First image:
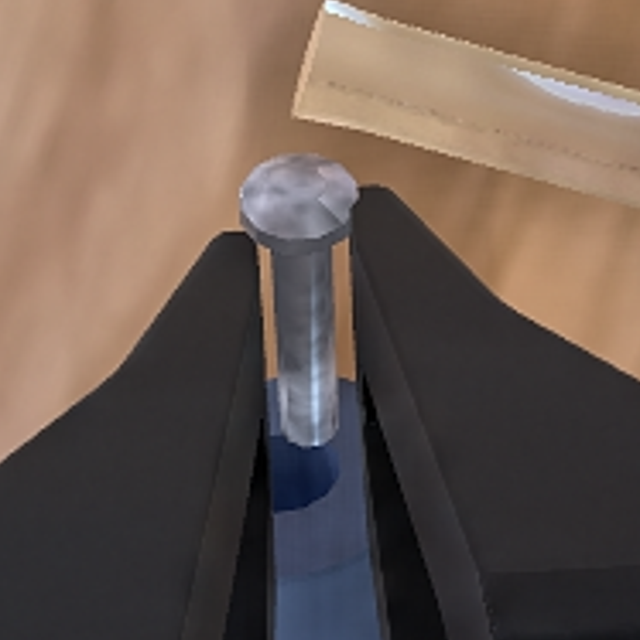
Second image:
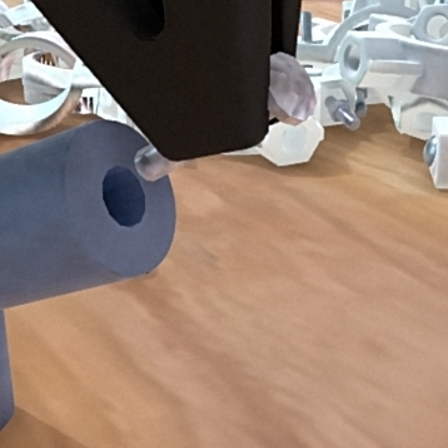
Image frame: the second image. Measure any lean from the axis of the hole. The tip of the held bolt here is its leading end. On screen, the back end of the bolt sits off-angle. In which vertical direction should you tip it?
Down

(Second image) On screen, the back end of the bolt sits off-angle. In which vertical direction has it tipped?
Up

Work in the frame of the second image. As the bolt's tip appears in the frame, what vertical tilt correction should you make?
Tip tilted up

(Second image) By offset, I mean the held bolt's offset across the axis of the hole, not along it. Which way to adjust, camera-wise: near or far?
Far.

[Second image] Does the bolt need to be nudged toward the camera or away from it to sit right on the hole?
Away from it

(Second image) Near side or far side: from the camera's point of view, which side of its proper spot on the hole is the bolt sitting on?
Near side

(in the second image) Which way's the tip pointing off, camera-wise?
Away from the camera.

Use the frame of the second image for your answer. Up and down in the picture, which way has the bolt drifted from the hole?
Up

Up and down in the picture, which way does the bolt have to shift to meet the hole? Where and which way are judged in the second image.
Down
